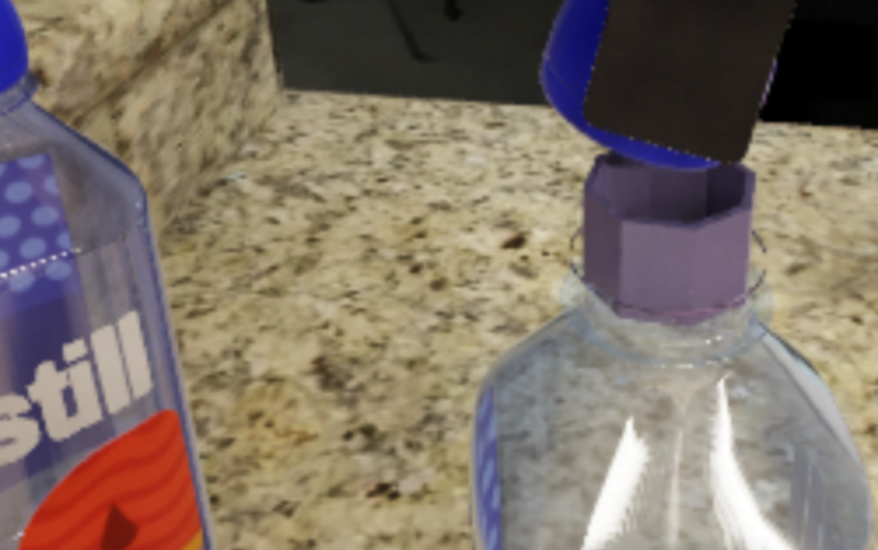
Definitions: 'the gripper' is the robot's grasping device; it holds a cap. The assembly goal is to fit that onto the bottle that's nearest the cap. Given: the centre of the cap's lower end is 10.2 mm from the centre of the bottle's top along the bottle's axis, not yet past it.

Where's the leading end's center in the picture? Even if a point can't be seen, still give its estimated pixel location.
(635, 111)

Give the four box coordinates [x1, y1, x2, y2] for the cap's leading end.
[536, 56, 733, 174]

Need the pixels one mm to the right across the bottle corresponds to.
6.7

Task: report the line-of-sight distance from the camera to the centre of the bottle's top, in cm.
15.9 cm

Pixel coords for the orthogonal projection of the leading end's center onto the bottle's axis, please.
(671, 119)

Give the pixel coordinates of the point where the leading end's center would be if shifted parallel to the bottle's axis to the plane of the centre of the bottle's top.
(634, 171)

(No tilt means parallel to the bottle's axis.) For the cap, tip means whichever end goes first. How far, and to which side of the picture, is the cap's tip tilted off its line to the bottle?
20° to the left

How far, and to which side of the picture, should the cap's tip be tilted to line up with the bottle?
20° to the right

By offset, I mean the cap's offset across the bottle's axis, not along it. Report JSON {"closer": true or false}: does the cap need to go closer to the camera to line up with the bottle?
{"closer": true}

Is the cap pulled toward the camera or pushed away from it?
pushed
